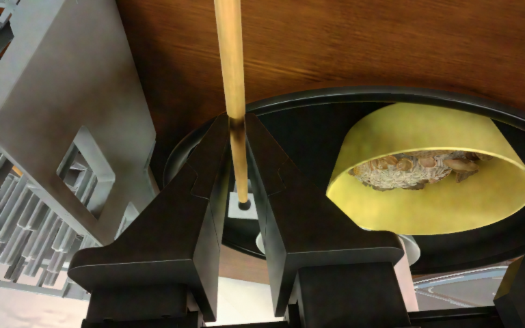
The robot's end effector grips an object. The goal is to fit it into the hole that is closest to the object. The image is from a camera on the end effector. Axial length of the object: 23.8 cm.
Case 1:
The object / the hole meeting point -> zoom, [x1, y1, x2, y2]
[200, 150, 300, 250]
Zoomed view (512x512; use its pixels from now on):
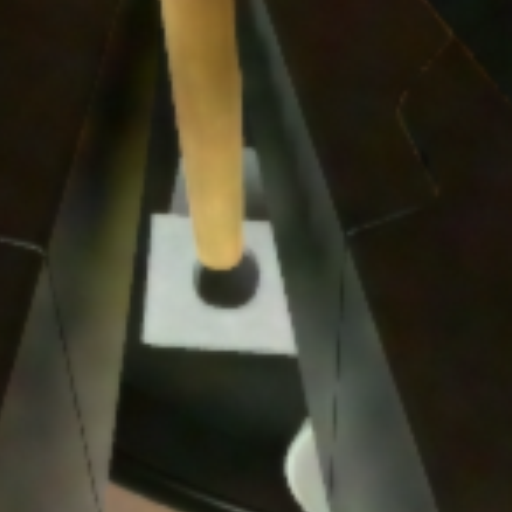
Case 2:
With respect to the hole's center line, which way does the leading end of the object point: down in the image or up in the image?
down
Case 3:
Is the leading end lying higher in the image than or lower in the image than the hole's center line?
higher
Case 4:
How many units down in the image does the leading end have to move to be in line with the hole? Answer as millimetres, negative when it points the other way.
2.5
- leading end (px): [220, 248]
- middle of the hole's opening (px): [226, 275]
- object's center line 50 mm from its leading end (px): [211, 136]
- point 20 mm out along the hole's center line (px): [223, 267]
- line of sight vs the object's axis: 16°
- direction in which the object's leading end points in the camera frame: [-0.03, 0.36, 0.93]
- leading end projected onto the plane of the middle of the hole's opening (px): [224, 259]
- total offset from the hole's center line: 2.5 mm
